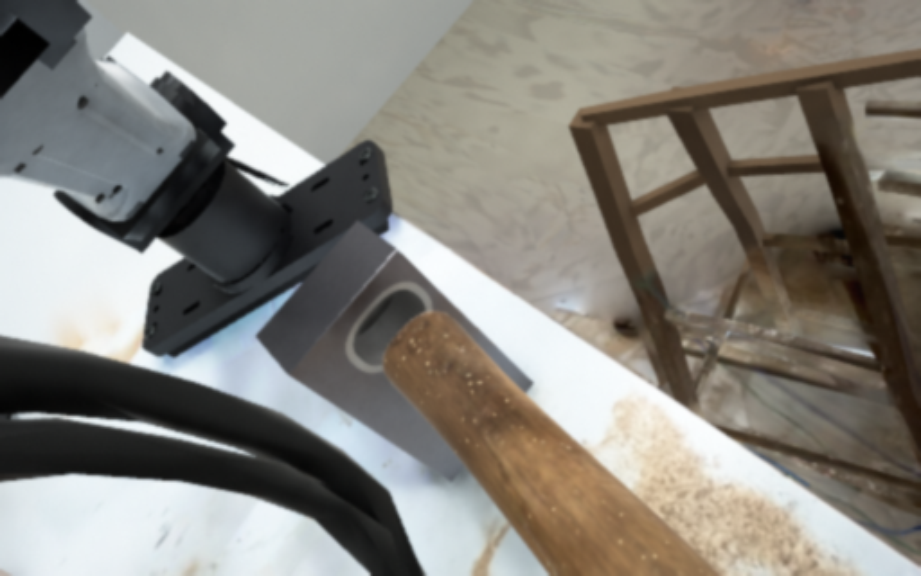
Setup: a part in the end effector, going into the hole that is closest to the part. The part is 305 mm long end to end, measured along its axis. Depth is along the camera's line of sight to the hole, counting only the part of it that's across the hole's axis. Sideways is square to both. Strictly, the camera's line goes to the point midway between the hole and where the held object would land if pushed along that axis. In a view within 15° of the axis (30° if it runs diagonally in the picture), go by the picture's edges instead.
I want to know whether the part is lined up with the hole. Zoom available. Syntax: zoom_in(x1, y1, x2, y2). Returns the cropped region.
zoom_in(310, 186, 700, 576)
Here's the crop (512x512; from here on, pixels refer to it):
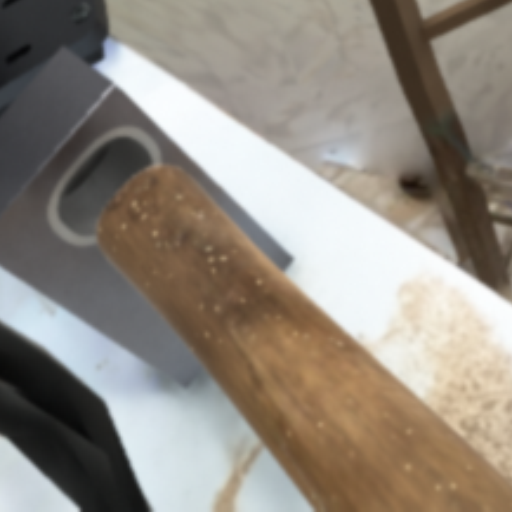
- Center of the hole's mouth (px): (106, 187)
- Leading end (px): (139, 206)
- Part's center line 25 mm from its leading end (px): (178, 250)
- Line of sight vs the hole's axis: 41.8°
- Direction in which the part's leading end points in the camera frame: [-0.45, -0.38, 0.81]
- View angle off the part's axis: 36.1°
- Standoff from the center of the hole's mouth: 17.2 mm
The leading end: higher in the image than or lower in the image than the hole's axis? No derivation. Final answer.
Higher
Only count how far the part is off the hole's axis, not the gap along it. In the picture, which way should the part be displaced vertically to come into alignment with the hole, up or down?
Down
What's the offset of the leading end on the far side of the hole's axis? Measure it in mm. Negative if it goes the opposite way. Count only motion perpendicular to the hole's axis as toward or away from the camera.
-1.6
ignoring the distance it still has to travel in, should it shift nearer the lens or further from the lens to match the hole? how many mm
further from the lens, 1.6 mm
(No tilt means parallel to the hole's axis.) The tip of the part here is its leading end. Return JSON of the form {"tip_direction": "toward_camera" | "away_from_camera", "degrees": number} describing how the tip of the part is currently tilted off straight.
{"tip_direction": "away_from_camera", "degrees": 8.0}
